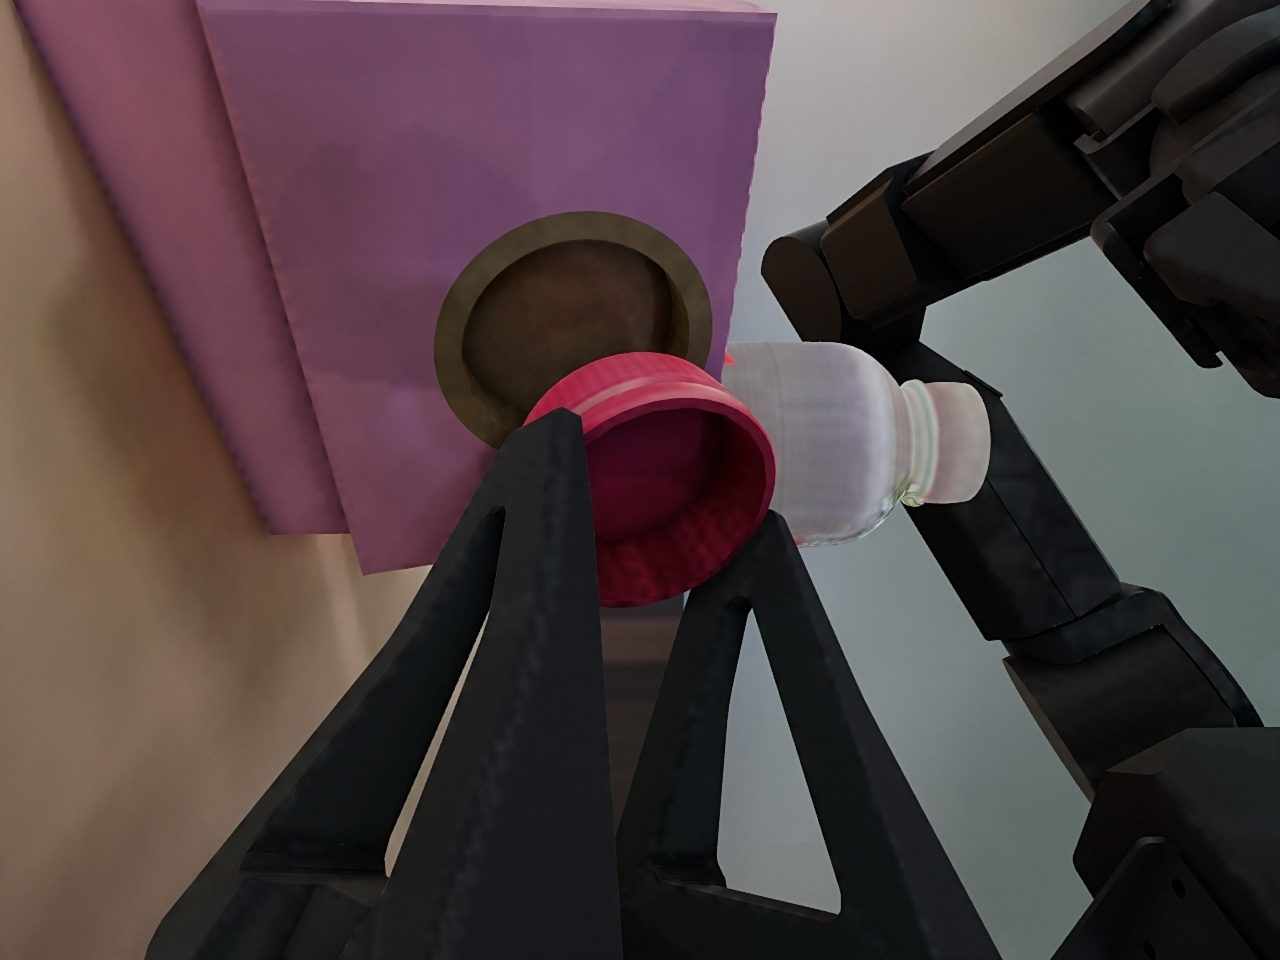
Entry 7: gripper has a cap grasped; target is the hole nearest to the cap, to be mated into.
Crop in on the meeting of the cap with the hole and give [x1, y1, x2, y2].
[310, 10, 870, 570]
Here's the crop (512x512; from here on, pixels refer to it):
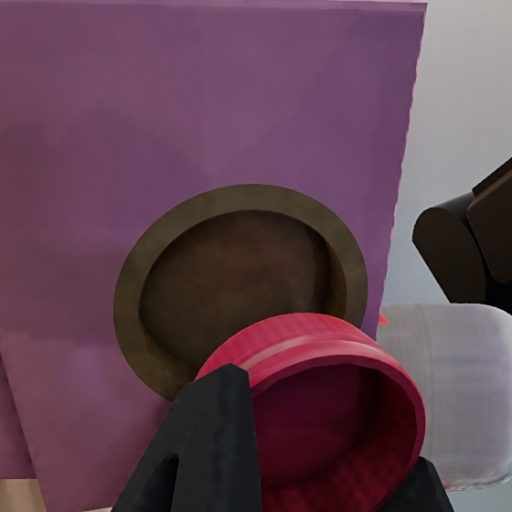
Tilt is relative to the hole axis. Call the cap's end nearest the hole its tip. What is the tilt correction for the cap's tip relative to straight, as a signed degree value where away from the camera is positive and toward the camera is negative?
-2.1°
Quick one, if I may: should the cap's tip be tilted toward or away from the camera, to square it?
Toward
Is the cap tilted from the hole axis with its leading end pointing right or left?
left
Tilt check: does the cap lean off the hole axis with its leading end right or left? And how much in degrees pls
4.5° left
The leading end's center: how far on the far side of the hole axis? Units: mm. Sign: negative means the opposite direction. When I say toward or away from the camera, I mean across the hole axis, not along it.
10.4
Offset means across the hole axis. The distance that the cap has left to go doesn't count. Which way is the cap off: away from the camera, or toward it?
away
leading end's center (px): [285, 403]
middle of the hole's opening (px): [246, 313]
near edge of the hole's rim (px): [206, 218]
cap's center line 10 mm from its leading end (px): [302, 433]
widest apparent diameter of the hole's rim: 213 px
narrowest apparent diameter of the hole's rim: 183 px
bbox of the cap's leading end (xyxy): [183, 309, 379, 482]
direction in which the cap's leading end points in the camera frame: [-0.33, -0.58, 0.75]
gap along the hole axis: 18.0 mm
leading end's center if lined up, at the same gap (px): [267, 363]
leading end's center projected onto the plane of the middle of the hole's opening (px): [263, 352]
